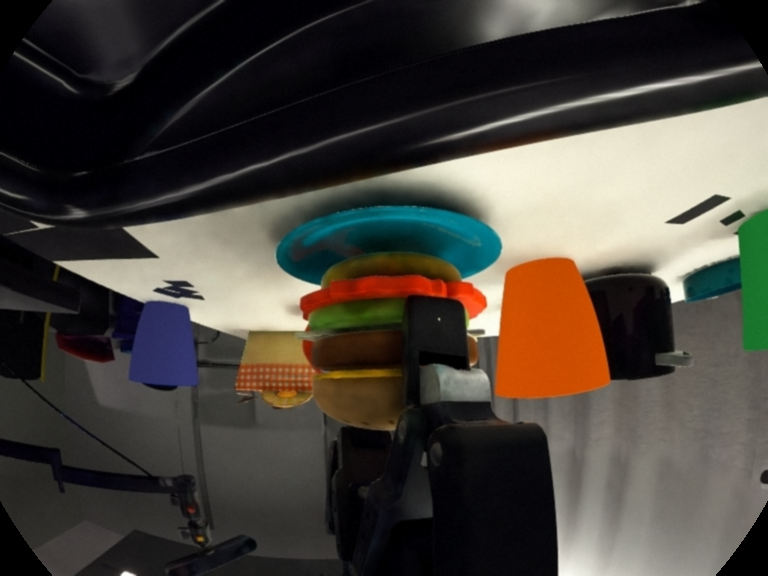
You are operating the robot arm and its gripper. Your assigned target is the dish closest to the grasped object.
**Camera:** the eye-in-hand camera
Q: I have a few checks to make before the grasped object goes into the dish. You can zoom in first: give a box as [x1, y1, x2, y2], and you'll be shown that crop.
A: [170, 110, 570, 510]
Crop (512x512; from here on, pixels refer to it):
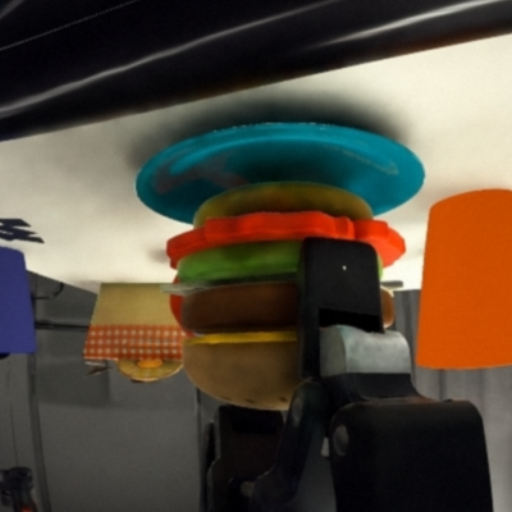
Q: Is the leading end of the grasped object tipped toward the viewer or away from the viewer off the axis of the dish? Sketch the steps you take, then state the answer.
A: If it were straight, the grasped object would be seen about 74° from end-on
It's seen about 69° from end-on
Its back end leans 74 - 69 = 5° toward the viewer, so its leading end points away from the viewer
Answer: Away
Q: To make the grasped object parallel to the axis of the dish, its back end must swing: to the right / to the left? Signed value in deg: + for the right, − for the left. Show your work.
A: Leading end at (283, 214)
50 mm back along its center line: (287, 360)
If it were straight, that would be at (289, 359)
The difference has a component of 2.4 px to the left
At about 3.06 px/mm, that's 2.4 / 3.06 = 0.8 mm
Its back end leans asin(0.8 / 50) = 1° that way, so its leading end points to the right
Answer: 1
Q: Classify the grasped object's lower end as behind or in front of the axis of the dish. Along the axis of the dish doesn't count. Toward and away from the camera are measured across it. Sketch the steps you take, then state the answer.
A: Leading end at (283, 214), dish at (281, 197)
Gap along the axis ≈ 4.8 mm
Pushed straight in, it lands at (283, 201)
Its miss has a component of 3.8 px away from the viewer
Scale that way ≈ 0.9 px/mm
Offset = 3.8 / 0.9 = 4.2 mm
Answer: Behind
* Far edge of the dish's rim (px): (283, 229)
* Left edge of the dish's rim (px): (154, 204)
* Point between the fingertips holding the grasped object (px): (288, 271)
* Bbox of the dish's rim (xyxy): [150, 136, 411, 229]
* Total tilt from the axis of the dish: 5°
